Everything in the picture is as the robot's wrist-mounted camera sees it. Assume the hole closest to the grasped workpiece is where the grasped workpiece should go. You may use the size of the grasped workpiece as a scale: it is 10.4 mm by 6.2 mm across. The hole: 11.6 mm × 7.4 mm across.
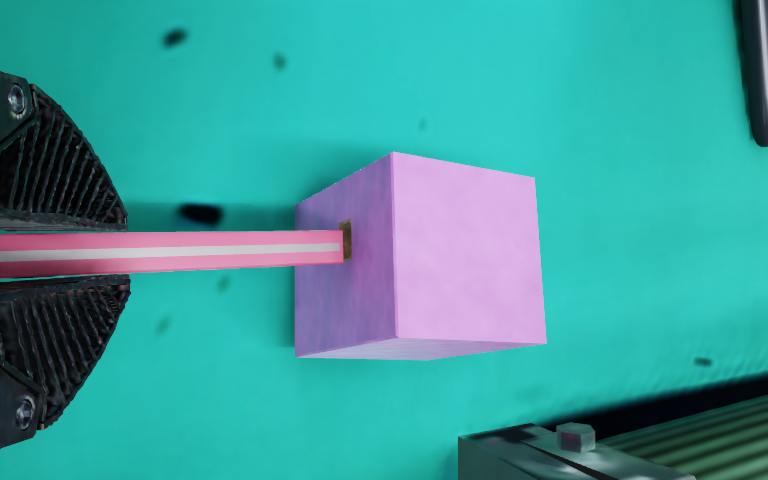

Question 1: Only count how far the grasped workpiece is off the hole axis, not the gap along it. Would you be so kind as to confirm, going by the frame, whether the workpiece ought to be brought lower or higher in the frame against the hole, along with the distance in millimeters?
Higher, 2.1 mm
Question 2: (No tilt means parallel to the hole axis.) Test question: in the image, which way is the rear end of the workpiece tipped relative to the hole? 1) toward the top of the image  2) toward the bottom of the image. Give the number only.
2
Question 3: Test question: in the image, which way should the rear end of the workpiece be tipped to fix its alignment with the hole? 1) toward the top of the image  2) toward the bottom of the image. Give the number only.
1
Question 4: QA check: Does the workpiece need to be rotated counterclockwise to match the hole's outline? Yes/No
Yes
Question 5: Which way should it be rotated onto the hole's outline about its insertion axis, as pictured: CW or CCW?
CCW
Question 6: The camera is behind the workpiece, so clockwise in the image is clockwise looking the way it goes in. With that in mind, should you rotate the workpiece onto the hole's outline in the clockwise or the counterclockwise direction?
Rotate it in the counterclockwise direction.
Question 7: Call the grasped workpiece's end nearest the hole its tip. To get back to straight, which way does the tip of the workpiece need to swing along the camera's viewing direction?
Toward the camera
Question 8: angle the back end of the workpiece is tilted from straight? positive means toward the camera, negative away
+10°
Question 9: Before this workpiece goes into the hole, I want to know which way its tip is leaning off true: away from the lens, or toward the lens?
Away from the lens
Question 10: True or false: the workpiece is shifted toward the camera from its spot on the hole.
True
